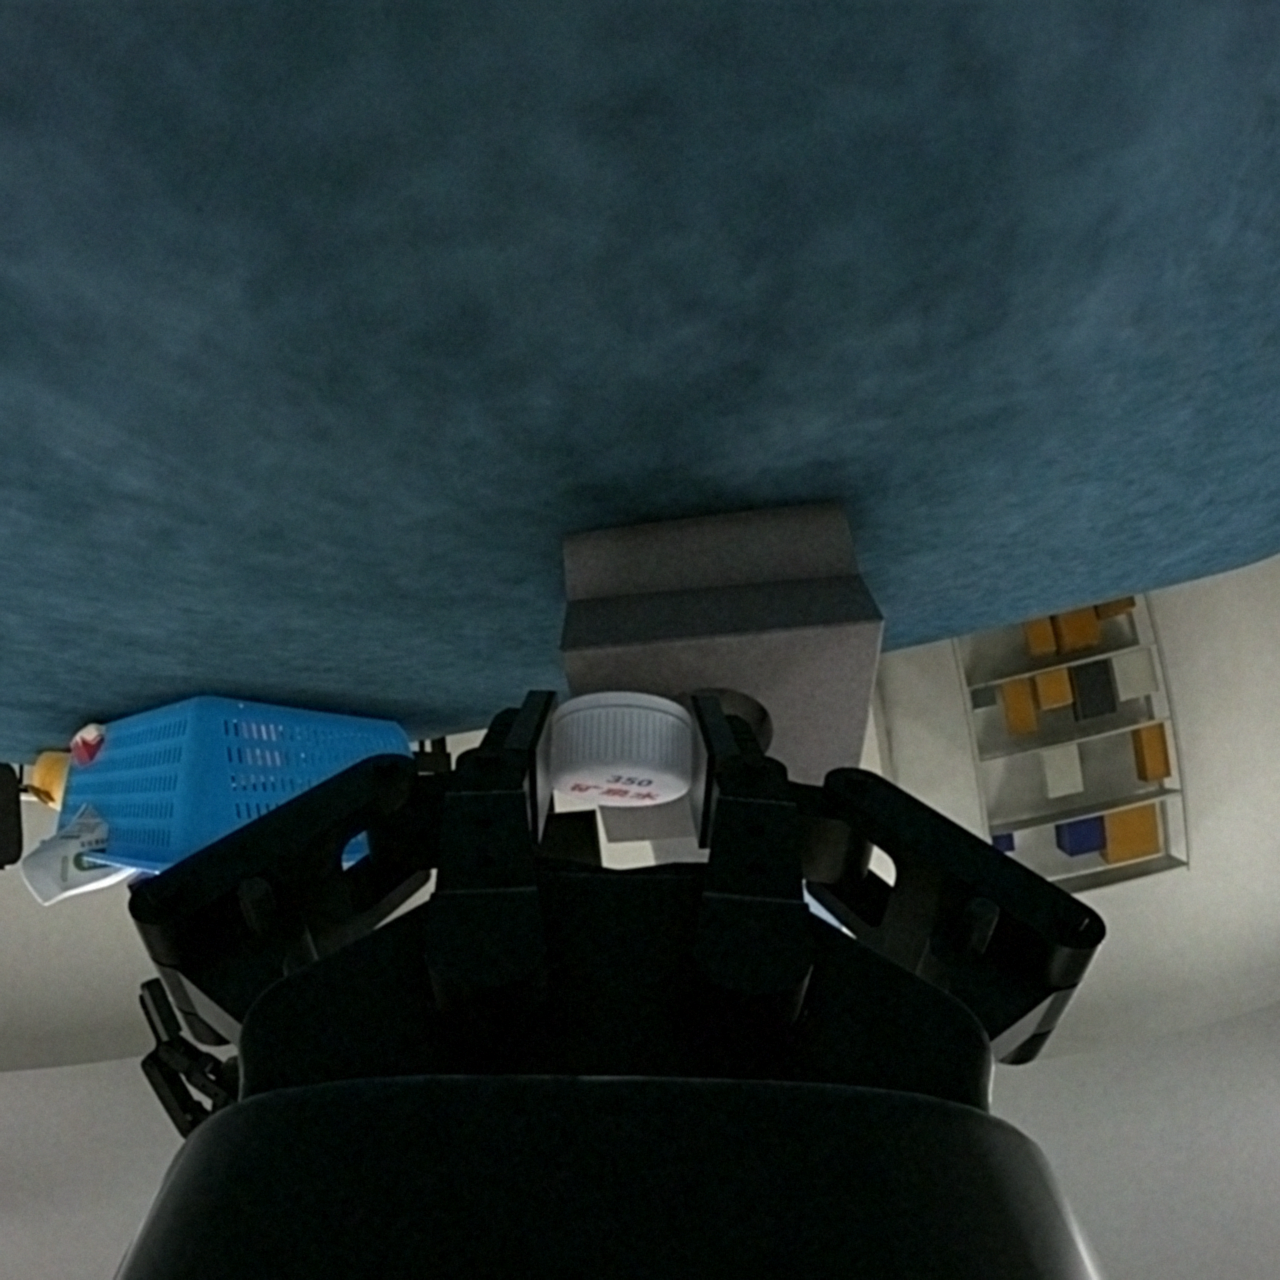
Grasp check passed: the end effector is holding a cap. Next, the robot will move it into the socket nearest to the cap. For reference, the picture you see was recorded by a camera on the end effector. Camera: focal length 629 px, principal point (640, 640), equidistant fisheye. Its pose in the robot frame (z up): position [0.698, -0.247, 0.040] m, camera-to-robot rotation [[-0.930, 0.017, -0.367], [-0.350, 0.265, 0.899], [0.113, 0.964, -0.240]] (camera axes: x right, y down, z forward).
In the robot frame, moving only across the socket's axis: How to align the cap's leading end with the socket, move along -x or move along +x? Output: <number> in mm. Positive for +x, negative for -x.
-26.2
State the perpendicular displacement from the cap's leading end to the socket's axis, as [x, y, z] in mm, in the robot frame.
[-26.2, 8.8, 16.7]
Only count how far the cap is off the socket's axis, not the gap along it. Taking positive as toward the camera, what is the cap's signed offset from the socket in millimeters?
+24.0 mm
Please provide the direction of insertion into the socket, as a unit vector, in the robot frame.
[-0.30, 0.57, -0.77]
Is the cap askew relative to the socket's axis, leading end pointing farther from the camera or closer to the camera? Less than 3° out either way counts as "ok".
closer
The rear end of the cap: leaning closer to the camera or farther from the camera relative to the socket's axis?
farther
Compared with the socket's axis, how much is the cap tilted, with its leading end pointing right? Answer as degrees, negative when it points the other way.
3
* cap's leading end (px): (622, 721)
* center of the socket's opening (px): (706, 738)
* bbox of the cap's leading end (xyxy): [553, 691, 690, 745]
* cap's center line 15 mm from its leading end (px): (620, 780)
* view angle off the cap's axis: 67°
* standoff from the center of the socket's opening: 15.8 mm
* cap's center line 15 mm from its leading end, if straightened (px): (621, 768)
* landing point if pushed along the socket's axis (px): (623, 678)
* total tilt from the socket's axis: 23°
